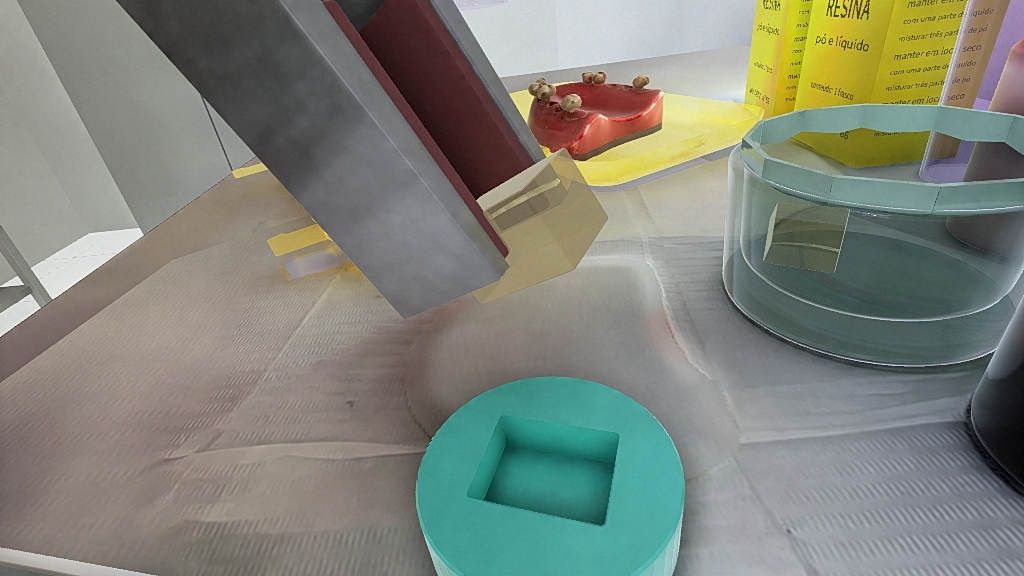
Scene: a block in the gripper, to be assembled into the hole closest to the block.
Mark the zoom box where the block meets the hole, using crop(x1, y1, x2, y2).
crop(320, 46, 850, 576)
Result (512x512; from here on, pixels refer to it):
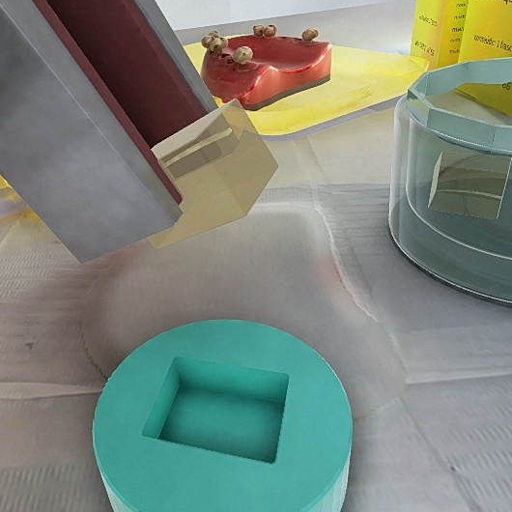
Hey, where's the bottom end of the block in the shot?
x=217, y=209
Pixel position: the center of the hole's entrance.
x=218, y=403
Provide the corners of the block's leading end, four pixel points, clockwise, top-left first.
x=195, y=202, x=280, y=165, x=246, y=217, x=155, y=251
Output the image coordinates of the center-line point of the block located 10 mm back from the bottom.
x=185, y=162
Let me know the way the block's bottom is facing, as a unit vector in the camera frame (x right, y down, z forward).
[0.56, 0.78, 0.28]
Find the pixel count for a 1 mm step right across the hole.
5.6
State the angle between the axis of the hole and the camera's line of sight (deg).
39
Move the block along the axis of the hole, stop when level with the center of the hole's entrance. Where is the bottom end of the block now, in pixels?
x=228, y=338
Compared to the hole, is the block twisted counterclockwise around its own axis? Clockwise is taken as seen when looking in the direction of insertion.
no
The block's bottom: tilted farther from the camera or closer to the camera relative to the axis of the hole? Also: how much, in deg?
11 degrees closer
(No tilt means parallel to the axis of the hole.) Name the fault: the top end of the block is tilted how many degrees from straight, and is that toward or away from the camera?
11 degrees away from the camera
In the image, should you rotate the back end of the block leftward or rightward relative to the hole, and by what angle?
Rightward, 28°
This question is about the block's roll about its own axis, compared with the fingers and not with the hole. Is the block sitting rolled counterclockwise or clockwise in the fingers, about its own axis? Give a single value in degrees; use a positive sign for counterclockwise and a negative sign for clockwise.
-1
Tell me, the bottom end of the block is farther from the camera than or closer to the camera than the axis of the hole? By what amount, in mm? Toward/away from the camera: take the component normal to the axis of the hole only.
16.2 mm farther
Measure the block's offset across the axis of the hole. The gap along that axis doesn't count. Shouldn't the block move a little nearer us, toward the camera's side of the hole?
Yes
